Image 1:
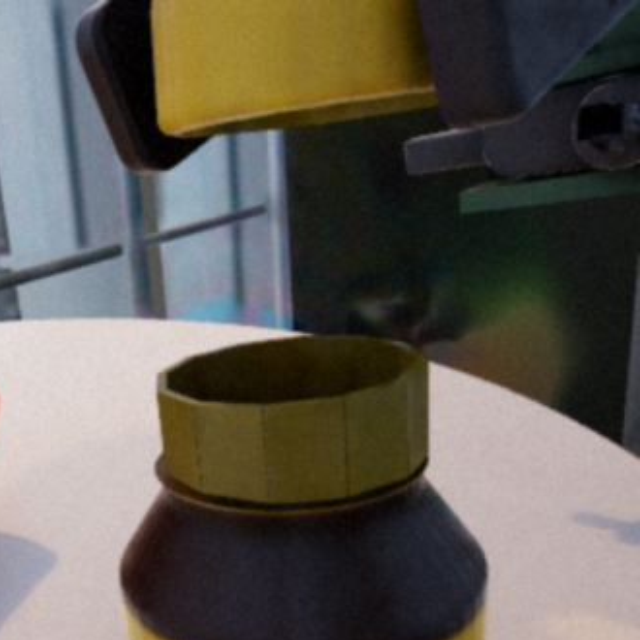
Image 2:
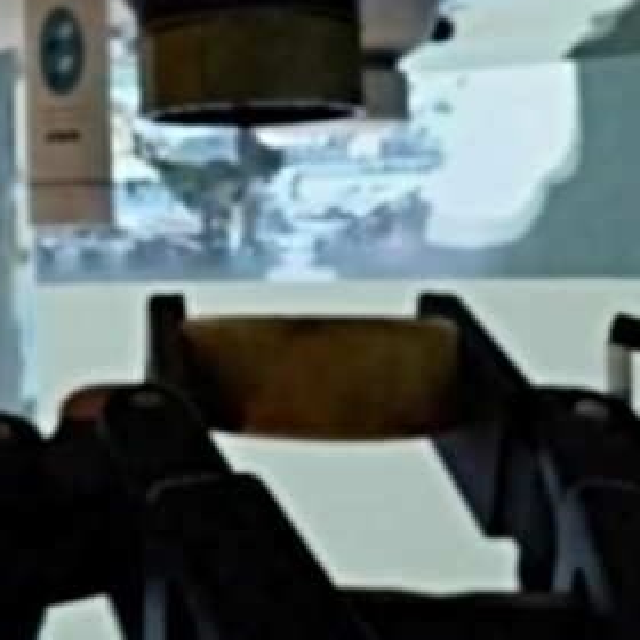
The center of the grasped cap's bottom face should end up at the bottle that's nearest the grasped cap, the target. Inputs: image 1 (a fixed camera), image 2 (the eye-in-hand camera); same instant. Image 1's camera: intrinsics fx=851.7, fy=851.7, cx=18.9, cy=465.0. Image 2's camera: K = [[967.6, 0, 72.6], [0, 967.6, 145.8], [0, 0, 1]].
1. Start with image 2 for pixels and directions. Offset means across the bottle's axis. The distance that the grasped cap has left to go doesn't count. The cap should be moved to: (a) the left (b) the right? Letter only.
a
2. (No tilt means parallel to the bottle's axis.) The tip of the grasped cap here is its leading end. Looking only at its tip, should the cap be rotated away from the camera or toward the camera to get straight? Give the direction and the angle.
Toward the camera, 4°
